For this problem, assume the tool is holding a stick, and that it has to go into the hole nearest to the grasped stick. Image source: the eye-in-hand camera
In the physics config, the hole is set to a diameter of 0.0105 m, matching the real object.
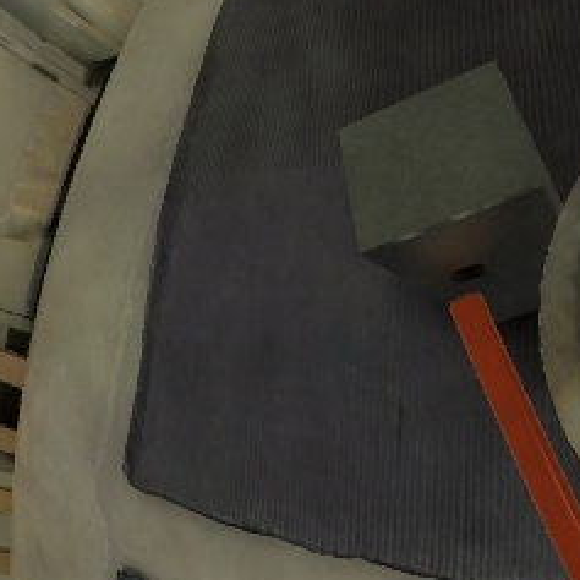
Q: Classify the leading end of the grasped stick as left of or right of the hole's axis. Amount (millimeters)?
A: left, 2 mm
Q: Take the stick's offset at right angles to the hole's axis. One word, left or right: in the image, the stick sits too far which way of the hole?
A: left
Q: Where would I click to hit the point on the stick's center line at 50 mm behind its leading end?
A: (553, 498)
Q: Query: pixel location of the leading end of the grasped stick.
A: (465, 301)
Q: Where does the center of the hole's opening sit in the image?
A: (468, 273)
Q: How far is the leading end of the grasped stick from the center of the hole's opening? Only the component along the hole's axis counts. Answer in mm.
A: 6 mm
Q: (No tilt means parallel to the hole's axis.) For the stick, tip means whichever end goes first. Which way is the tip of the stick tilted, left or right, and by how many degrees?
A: Left, 7 degrees
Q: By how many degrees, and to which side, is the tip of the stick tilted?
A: 7° to the left
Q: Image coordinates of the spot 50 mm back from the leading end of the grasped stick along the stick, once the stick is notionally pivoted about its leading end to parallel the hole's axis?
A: (525, 507)
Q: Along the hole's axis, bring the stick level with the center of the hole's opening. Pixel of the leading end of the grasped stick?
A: (458, 276)
